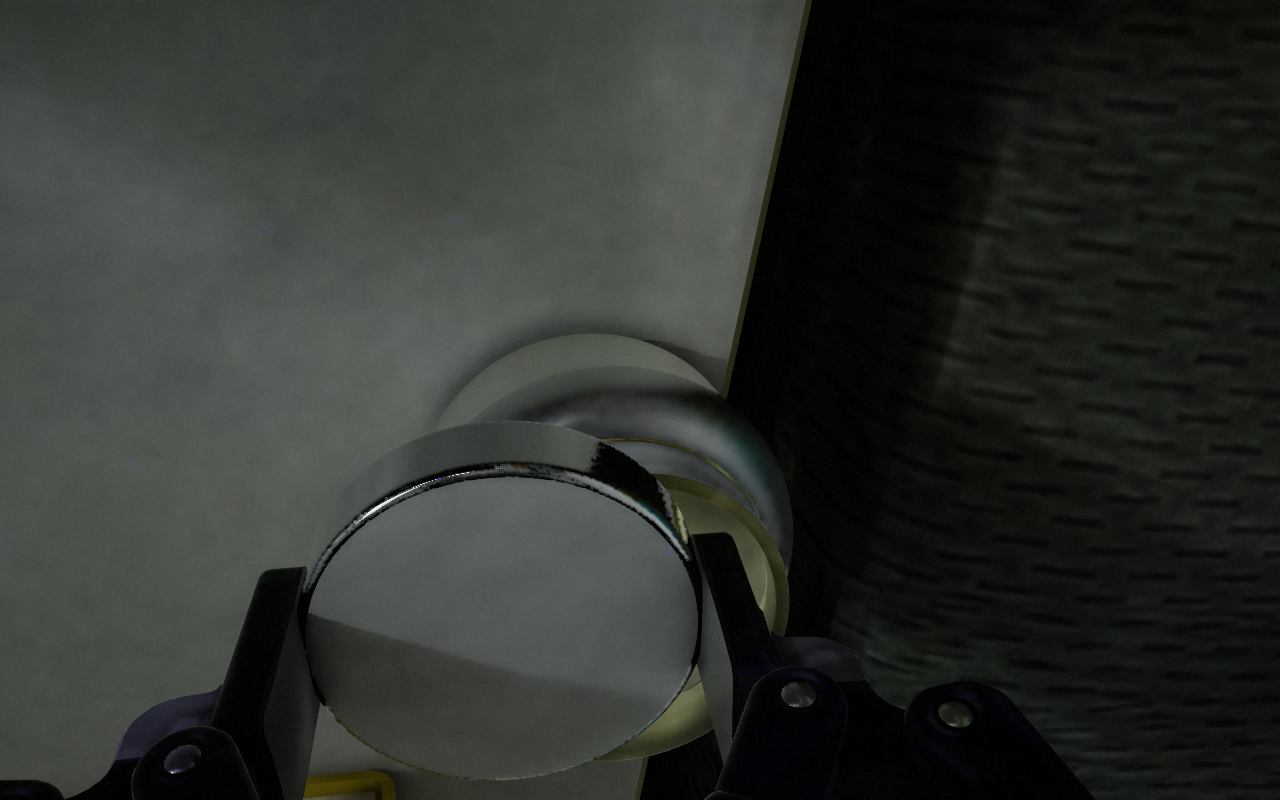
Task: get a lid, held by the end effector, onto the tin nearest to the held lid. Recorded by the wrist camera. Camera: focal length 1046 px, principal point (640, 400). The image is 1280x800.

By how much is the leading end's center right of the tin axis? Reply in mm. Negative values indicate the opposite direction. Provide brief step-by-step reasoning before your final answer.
Leading end at (506, 585), tin at (629, 627)
Gap along the axis ≈ 5.6 mm
Pushed straight on, it lands at (503, 567)
Its miss has a component of 109.3 px left
Scale that way ≈ 5.7 px/mm
Offset = 109.3 / 5.7 = 19.2 mm
So: -19.2

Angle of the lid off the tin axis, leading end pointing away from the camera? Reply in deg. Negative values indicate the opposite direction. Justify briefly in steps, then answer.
Leading end at (506, 585)
10 mm back along its center line: (506, 624)
If it were straight, that would be at (510, 618)
The difference has a component of 5.6 px away from the camera
At about 5.34 px/mm, that's 5.6 / 5.34 = 1.0 mm
Its back end leans asin(1.0 / 10) = 6° that way, so its leading end points towards the camera
So: -6

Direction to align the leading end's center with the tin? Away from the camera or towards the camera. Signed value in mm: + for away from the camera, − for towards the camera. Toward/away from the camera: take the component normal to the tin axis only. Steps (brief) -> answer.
Leading end at (506, 585), tin at (629, 627)
Gap along the axis ≈ 5.6 mm
Pushed straight on, it lands at (503, 567)
Its miss has a component of 88.7 px towards the camera
Scale that way ≈ 4.81 px/mm
Offset = 88.7 / 4.81 = 18.4 mm
So: 18.4

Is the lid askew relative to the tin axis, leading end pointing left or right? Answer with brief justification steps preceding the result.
Leading end at (506, 585)
10 mm back along its center line: (506, 624)
If it were straight, that would be at (510, 618)
The difference has a component of 5.4 px left
At about 6.39 px/mm, that's 5.4 / 6.39 = 0.8 mm
Its back end leans asin(0.8 / 10) = 5° that way, so its leading end points right
So: right
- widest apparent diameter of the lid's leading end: 386 px
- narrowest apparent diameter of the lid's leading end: 303 px
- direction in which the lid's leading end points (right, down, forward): [-0.12, -0.48, 0.87]
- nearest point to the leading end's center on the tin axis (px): (635, 645)
